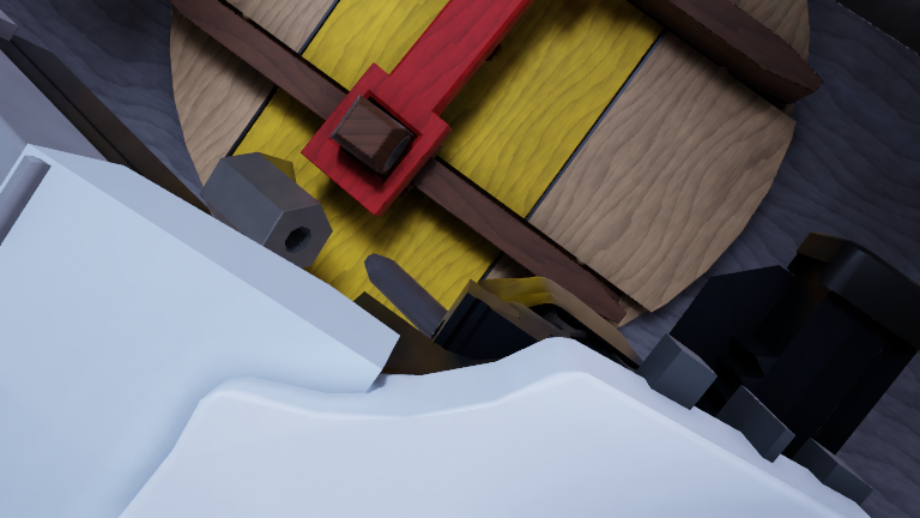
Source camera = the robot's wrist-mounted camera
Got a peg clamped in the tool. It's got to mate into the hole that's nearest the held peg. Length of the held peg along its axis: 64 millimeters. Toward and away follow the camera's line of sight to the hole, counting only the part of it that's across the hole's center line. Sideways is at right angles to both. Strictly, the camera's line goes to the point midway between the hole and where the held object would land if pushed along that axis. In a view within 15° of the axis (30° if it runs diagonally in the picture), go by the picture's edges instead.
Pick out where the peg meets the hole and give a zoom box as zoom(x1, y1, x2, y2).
zoom(210, 70, 480, 340)
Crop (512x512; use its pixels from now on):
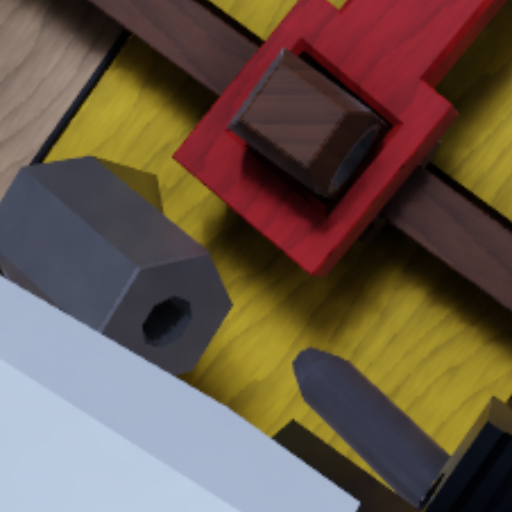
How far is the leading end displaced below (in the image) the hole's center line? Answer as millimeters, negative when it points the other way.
-8.0
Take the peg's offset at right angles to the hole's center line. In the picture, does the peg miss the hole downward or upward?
It misses upward in the picture.
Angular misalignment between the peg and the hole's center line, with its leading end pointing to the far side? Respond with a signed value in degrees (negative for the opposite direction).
5
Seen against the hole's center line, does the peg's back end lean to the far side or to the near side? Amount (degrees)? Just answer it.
Near side, 5°
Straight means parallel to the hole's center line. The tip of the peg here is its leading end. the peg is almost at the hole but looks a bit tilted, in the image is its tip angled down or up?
its tip is angled up.
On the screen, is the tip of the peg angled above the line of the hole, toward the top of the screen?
Yes
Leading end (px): (305, 360)
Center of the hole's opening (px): (167, 322)
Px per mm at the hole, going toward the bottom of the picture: 7.3
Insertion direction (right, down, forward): [-0.67, -0.51, 0.54]
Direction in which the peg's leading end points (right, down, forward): [-0.60, -0.52, 0.61]
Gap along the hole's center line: 24.9 mm
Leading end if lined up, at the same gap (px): (276, 417)
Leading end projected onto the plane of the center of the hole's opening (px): (193, 267)
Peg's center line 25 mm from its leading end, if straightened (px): (433, 467)
